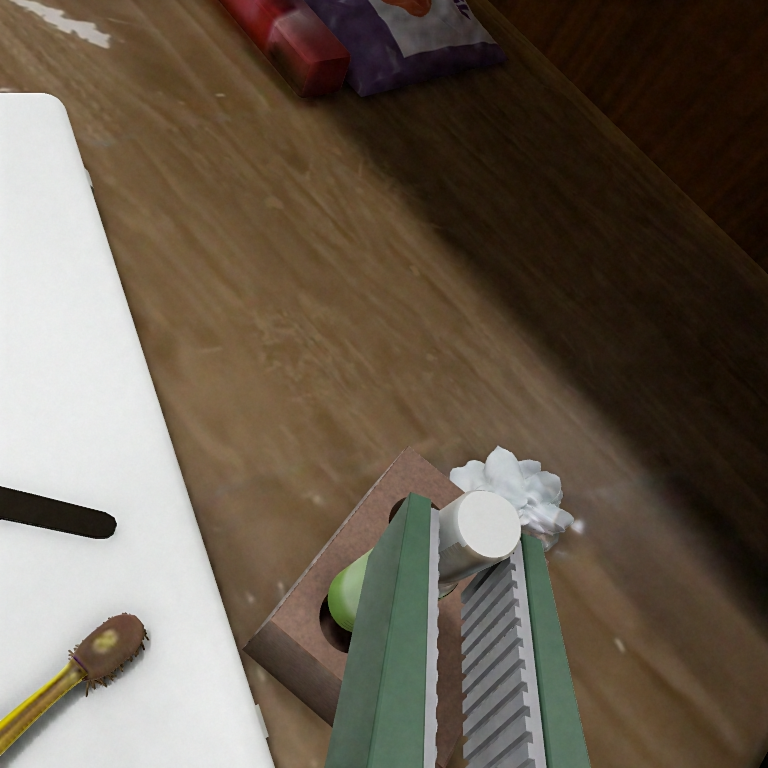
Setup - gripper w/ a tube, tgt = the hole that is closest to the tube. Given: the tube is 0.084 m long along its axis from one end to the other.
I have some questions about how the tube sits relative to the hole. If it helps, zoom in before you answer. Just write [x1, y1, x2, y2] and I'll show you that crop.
[250, 540, 430, 720]
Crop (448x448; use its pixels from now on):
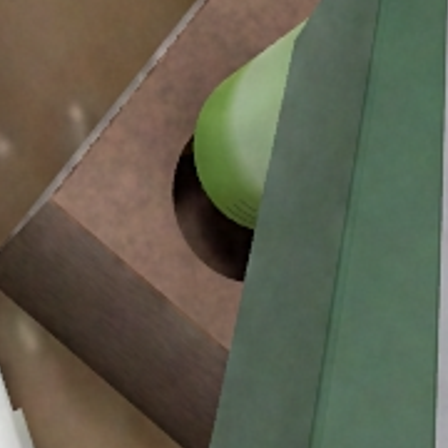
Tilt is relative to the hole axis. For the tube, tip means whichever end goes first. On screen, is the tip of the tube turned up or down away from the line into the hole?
up
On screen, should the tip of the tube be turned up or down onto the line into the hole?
down
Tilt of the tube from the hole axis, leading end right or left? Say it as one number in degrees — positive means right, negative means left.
+1
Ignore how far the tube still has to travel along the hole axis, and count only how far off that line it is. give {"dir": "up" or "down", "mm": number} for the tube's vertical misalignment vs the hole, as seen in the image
{"dir": "up", "mm": 4.3}
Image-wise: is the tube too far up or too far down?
Too far up
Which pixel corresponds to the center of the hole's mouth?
[257, 193]
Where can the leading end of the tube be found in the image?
[267, 149]
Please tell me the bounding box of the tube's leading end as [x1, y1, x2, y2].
[190, 70, 341, 232]
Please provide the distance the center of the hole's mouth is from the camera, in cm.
21.4 cm
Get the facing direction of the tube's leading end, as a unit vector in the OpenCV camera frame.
[-0.33, 0.44, 0.83]
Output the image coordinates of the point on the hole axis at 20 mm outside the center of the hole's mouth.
[312, 153]
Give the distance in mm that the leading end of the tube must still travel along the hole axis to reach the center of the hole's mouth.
3.4 mm
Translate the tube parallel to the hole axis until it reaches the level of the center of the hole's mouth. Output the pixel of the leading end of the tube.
[258, 156]
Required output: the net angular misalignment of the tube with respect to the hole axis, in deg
4
